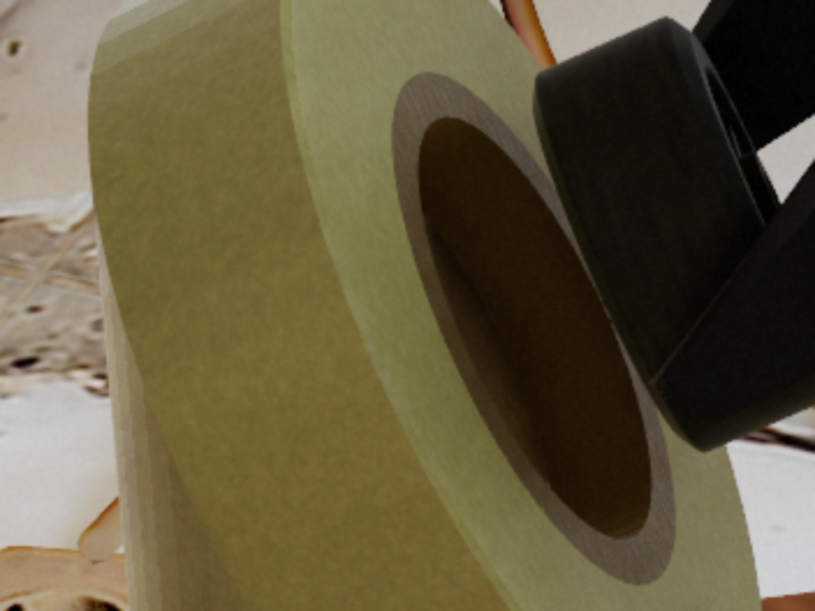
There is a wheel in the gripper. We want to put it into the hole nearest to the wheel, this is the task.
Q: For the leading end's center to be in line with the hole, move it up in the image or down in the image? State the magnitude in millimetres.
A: 2.2 mm down
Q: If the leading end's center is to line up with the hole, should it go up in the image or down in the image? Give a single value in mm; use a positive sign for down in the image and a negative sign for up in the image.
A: 2.2
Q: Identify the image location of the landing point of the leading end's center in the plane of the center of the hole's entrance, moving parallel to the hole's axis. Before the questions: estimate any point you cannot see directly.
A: x=536, y=302
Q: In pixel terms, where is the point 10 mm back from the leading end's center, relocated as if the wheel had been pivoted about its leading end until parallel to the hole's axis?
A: x=686, y=231
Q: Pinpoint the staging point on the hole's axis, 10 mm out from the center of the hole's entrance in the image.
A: x=625, y=285
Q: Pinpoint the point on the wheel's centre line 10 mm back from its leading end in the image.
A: x=690, y=232
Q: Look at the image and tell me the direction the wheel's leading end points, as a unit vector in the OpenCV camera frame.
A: [-0.91, 0.40, 0.12]
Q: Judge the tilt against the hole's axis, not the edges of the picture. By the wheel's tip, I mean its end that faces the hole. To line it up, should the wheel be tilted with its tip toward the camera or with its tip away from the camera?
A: Tilt it 11.5° with its tip away from the camera.
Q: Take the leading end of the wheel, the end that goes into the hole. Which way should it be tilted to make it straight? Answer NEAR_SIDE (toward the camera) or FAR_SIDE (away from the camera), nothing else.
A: FAR_SIDE
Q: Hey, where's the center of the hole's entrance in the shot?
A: x=537, y=326
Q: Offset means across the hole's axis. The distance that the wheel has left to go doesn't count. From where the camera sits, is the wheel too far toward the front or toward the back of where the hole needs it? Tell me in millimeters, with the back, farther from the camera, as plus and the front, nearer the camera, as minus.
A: +3.1 mm
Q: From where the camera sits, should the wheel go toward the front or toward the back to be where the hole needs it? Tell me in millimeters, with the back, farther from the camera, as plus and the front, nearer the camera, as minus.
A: -3.1 mm
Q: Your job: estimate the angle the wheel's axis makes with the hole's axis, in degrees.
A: 11.6
